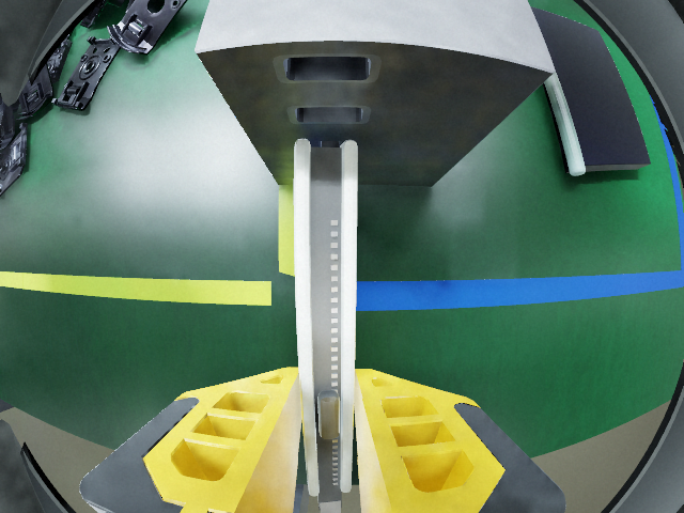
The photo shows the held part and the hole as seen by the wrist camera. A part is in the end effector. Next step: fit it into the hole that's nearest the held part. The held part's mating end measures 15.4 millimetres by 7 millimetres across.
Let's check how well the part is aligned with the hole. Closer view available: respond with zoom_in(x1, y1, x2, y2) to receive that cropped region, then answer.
zoom_in(170, 40, 520, 390)
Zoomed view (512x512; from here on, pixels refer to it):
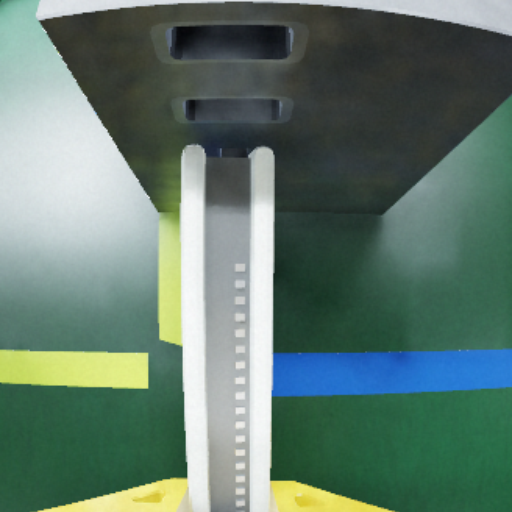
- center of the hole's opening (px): [232, 110]
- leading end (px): [227, 147]
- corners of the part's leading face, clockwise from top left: [182, 142], [275, 145], [266, 152], [181, 150]
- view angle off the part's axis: 79°
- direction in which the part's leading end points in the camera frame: [0.00, -0.99, -0.17]
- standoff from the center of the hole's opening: 4.8 mm
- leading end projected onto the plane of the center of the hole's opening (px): [227, 123]
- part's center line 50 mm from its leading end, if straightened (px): [226, 447]
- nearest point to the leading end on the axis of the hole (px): [231, 135]
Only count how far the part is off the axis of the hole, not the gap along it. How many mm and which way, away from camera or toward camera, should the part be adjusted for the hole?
4.9 mm toward the camera.
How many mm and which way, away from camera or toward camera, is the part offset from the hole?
4.9 mm away from the camera.
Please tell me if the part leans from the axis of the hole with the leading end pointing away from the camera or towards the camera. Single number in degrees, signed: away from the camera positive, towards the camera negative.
-13
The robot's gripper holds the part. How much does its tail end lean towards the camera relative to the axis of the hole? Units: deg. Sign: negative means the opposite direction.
-13
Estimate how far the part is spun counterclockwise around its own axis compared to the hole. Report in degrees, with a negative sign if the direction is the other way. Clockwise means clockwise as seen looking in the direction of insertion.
-9
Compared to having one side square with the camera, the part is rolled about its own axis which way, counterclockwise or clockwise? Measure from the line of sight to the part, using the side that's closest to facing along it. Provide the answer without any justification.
clockwise
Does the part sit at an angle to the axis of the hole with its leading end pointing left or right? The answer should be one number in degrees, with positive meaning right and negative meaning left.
0
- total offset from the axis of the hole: 4.9 mm
